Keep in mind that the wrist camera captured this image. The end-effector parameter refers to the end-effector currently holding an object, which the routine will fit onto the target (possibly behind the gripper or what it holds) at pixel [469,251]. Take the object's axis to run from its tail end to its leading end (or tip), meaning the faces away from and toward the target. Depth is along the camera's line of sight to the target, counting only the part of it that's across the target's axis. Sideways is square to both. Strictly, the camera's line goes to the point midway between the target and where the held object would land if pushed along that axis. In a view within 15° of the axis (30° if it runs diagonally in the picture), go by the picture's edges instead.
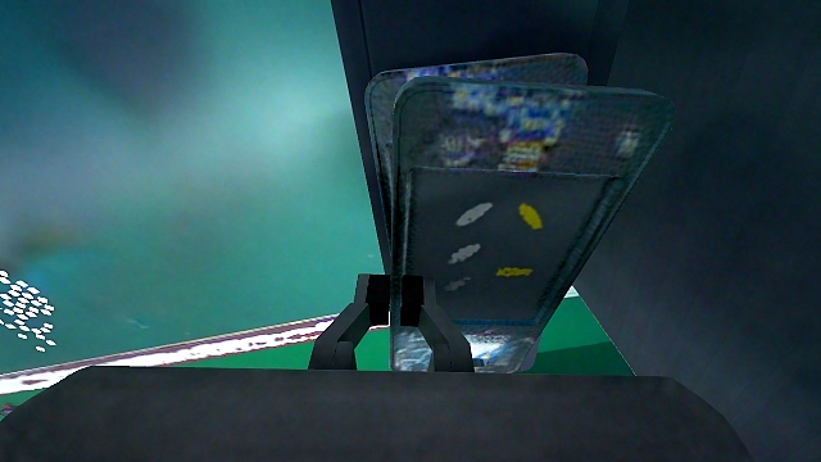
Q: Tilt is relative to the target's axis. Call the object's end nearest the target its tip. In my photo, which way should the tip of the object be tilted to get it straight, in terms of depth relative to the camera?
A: Away from the camera

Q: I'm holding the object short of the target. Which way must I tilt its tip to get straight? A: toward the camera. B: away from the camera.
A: B

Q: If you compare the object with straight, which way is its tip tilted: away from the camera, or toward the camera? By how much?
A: Toward the camera, 5 degrees

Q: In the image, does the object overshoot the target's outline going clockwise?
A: Yes.

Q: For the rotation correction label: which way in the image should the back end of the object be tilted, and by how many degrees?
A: Right, 2°

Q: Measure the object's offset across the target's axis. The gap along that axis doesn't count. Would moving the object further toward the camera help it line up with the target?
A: Yes

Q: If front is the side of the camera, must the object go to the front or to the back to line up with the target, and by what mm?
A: To the front, 4 mm.

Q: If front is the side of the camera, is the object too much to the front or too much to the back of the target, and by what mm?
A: Too much to the back, 4 mm.
